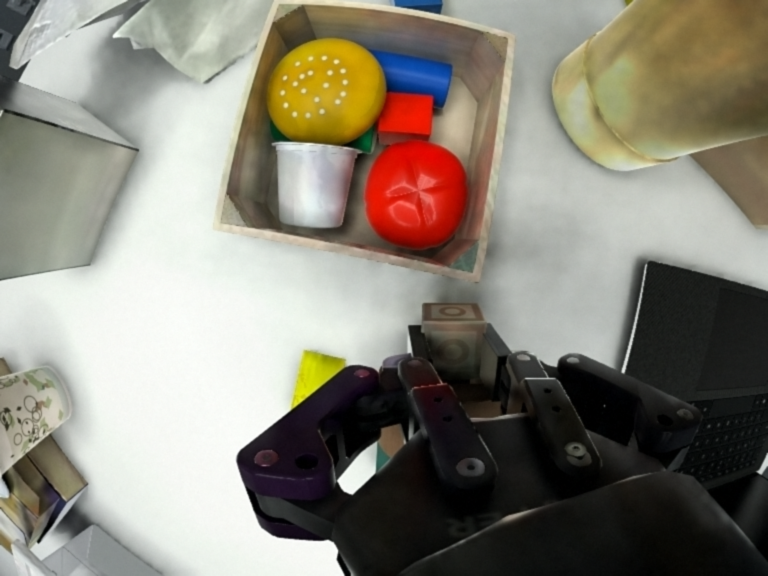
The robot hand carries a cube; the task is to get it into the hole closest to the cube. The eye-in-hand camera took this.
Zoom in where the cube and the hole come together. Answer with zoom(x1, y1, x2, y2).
zoom(390, 280, 520, 410)
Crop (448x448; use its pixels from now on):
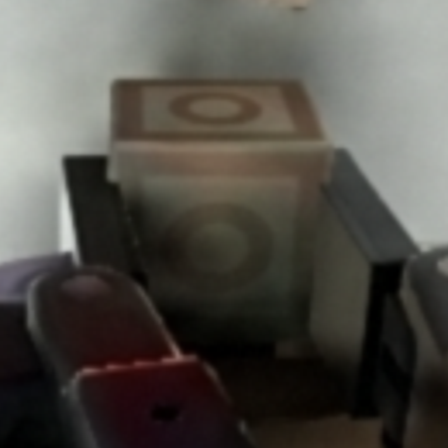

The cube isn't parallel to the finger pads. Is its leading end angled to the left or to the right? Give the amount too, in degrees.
0°

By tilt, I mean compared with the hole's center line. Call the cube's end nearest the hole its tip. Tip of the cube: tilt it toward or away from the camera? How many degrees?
Toward, 7°

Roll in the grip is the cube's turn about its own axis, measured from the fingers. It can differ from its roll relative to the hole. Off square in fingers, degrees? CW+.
+7°

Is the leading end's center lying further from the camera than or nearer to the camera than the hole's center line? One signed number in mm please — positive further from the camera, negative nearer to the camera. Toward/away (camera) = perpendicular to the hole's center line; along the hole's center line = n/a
-0.2

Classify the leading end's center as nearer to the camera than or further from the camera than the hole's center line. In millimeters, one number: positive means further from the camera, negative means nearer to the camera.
-0.2

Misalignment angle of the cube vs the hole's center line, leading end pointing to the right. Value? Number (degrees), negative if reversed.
1

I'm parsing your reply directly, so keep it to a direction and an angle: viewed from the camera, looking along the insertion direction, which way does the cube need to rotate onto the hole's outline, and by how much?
counterclockwise 4°

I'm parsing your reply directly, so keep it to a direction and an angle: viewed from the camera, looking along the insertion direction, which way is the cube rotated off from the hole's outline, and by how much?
clockwise 4°
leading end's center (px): (206, 296)
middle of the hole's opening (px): (201, 316)
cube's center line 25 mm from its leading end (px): (214, 135)
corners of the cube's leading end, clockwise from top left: (109, 253), (293, 255), (318, 345), (105, 344)
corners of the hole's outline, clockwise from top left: (94, 279), (282, 282), (323, 356), (104, 355)
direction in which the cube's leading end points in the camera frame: [0.02, 0.97, 0.25]
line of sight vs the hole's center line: 69°
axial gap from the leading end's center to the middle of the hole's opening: 3.2 mm
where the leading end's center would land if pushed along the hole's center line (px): (205, 317)
